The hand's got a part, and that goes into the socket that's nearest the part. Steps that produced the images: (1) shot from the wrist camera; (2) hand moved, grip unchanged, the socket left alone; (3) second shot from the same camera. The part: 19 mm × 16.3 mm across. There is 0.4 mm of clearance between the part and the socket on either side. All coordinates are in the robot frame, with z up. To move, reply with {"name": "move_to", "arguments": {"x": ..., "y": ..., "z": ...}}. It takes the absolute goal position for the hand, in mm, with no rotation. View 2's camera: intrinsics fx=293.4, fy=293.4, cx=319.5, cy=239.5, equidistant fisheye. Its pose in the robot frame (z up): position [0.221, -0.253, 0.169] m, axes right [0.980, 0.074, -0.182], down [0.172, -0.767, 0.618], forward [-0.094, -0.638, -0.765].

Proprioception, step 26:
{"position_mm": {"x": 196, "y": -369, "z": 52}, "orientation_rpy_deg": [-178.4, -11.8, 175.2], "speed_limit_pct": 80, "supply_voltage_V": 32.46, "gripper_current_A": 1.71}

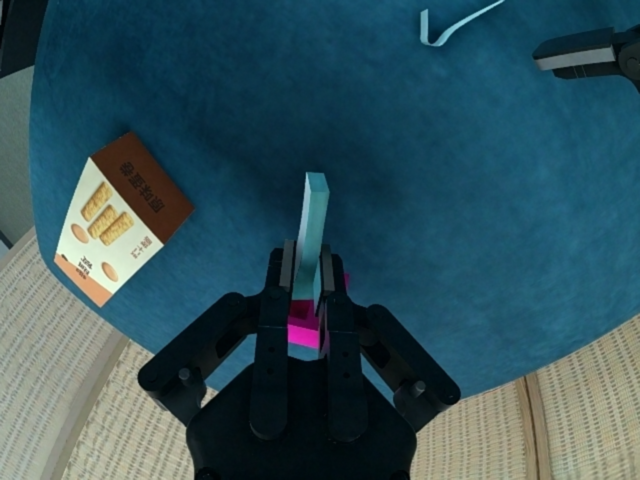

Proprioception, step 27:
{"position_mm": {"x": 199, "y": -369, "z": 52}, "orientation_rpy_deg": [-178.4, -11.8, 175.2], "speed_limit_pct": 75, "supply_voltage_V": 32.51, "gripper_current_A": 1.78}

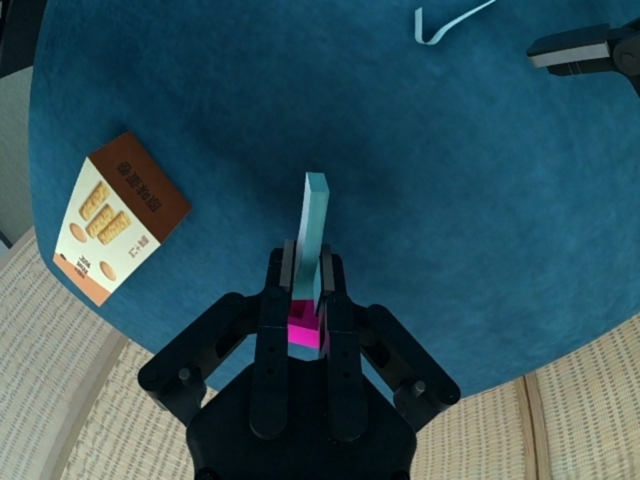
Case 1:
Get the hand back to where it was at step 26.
{"name": "move_to", "arguments": {"x": 196, "y": -369, "z": 52}}
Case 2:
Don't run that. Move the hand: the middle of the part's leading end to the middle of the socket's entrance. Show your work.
Now at {"x": 199, "y": -369, "z": 52}
Move by {"x": -6, "y": -32, "z": -9}
x: 199 - 6 = 193
y: -369 - 32 = -401
z: 52 - 9 = 43
=> {"name": "move_to", "arguments": {"x": 193, "y": -401, "z": 43}}
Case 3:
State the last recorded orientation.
[-178.4, -11.8, 175.2]
